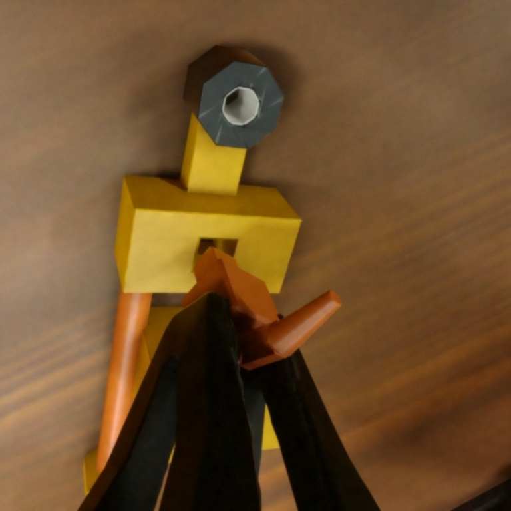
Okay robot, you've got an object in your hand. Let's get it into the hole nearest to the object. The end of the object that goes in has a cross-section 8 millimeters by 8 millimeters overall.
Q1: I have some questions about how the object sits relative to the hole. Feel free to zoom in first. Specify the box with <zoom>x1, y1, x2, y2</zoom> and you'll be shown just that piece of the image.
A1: <zoom>130, 200, 300, 370</zoom>
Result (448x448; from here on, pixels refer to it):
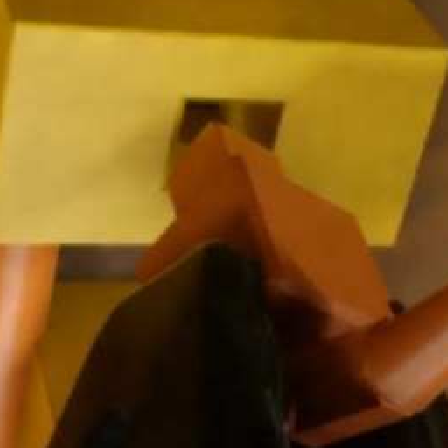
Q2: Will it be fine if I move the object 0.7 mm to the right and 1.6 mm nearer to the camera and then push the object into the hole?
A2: No. That move goes the wrong way. Tilt the object's tail end 5° to the right and 3° nearer to the camera, pivoting on its leading end. Turn it 26° anticlockwise, as seen from its tail end. Move the object 0.7 mm to the right and 1.6 mm further from the camera. Then guide it straight in.
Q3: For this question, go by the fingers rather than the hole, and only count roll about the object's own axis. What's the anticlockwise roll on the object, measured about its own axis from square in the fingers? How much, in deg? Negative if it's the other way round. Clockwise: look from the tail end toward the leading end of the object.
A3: -6
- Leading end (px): (216, 151)
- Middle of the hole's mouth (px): (222, 146)
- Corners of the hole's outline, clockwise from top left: (184, 101), (278, 106), (258, 188), (166, 186)
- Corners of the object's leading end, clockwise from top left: (211, 111), (265, 140), (221, 188), (167, 161)
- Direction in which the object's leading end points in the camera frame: [-0.26, -0.60, 0.76]
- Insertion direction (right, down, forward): [-0.31, -0.52, 0.79]
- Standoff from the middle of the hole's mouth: 2.4 mm
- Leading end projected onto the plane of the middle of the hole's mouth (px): (210, 137)
